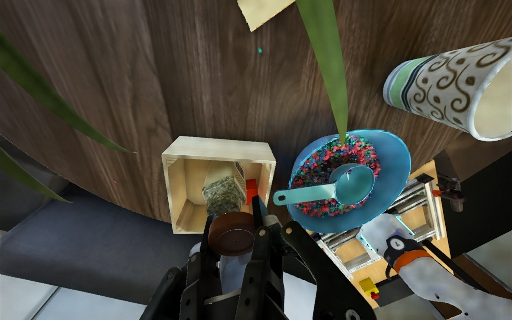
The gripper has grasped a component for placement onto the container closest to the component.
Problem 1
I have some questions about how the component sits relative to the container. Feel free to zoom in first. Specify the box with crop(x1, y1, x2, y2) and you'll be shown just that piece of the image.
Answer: crop(190, 150, 290, 250)
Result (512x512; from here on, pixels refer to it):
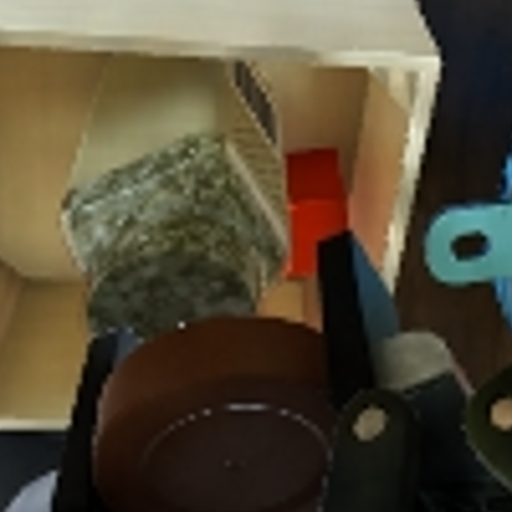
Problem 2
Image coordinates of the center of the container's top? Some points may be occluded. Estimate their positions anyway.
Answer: (172, 321)
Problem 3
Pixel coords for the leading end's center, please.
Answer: (234, 405)
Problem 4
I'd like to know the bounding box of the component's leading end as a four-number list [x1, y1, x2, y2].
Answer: [99, 312, 364, 484]
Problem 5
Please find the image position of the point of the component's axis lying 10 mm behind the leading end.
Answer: (235, 460)
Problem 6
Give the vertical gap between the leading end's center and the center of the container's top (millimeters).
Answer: 27.9 mm
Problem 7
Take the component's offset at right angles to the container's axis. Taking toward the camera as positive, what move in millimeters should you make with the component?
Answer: -9.1 mm
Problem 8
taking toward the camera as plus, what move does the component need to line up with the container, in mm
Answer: -9.1 mm
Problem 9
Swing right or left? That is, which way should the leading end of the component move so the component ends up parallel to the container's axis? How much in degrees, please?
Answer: Right, 2°
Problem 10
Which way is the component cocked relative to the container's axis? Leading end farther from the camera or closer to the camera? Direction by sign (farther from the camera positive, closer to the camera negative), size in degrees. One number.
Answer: -3
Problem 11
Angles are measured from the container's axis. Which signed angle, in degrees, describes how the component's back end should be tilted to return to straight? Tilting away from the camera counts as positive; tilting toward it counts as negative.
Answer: -3°
